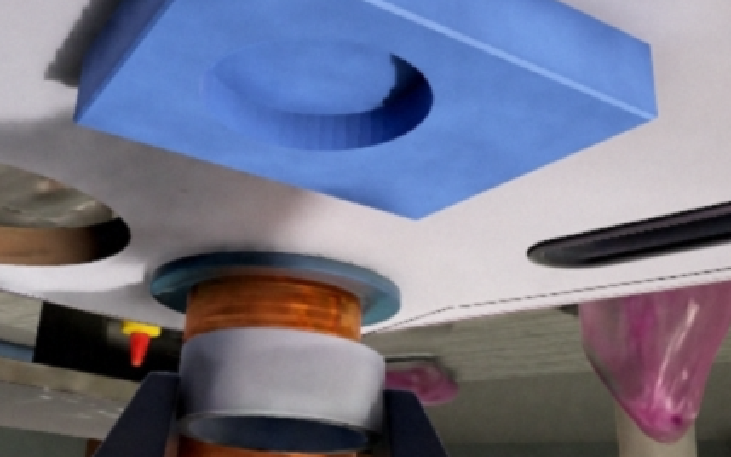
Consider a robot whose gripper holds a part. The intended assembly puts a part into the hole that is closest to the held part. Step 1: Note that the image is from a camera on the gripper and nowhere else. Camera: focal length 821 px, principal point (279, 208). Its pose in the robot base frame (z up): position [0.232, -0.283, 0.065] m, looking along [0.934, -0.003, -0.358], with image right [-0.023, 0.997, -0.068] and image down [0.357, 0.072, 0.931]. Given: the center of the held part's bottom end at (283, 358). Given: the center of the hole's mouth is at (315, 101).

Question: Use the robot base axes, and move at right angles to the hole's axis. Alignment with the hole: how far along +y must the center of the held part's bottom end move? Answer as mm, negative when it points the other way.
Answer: 1.9
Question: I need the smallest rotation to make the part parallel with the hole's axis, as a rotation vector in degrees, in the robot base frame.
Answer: [0, 5, 0]
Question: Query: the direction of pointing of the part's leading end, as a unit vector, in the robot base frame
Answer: [0.08, 0.00, -1.00]
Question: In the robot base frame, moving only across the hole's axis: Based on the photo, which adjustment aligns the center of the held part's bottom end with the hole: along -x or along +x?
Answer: -x
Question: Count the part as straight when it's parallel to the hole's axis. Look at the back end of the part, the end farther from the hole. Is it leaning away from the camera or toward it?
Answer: Toward it
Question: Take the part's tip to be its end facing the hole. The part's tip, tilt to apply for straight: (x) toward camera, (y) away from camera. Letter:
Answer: x
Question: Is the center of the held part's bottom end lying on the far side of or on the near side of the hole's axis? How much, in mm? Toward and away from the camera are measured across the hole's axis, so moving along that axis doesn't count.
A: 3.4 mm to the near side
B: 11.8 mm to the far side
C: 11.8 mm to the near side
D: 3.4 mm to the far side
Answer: B
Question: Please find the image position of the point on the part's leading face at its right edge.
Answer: (384, 365)
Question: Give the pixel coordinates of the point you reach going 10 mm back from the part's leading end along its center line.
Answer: (277, 433)
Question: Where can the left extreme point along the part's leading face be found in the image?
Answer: (182, 350)
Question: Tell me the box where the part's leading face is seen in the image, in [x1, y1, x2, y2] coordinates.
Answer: [181, 326, 384, 383]
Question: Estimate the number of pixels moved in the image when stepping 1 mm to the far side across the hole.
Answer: 3.6
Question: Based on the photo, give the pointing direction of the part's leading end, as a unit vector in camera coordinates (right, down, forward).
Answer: [0.07, -0.90, 0.44]
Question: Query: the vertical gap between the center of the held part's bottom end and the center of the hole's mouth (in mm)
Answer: 32.7 mm
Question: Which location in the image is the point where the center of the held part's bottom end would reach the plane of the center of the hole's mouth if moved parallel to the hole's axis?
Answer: (297, 138)
